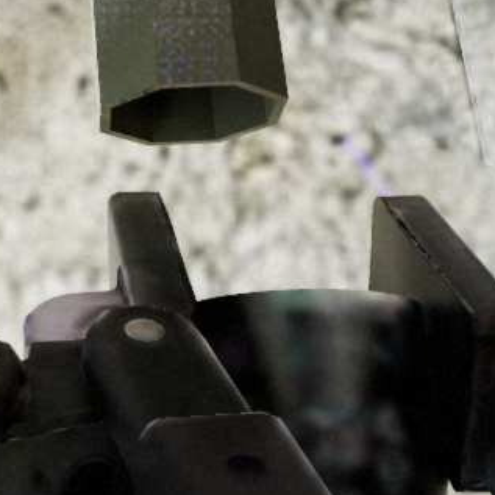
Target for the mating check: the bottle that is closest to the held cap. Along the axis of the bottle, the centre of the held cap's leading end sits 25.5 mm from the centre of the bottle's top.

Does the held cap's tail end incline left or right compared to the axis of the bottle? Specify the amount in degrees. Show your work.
Leading end at [291, 314]
10 mm back along its center line: [301, 397]
If it were straight, that would be at [302, 397]
The difference has a component of 1.9 px left
At about 8.47 px/mm, that's 1.9 / 8.47 = 0.2 mm
Its tail end leans asin(0.2 / 10) = 1° that way, so its leading end points right
=> left, 1 degree
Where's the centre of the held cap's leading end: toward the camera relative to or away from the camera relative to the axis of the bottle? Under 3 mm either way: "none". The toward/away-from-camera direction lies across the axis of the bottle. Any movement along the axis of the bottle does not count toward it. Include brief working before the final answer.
Leading end at [291, 314], bottle at [191, 115]
Gap along the axis ≈ 25.5 mm
Pushed straight on, it lands at [266, 122]
Its miss has a component of 14.4 px away from the camera
Scale that way ≈ 2.47 px/mm
Offset = 14.4 / 2.47 = 5.8 mm
=> away
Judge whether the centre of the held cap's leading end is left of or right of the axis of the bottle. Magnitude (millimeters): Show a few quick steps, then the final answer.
Leading end at [291, 314], bottle at [191, 115]
Gap along the axis ≈ 25.5 mm
Pushed straight on, it lands at [266, 122]
Its miss has a component of 74.0 px right
Scale that way ≈ 7.69 px/mm
Offset = 74.0 / 7.69 = 9.6 mm
=> right, 9.6 mm
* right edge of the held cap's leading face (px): [422, 309]
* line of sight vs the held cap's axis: 79 degrees
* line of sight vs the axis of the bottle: 71 degrees
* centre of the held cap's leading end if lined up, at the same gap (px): [211, 311]
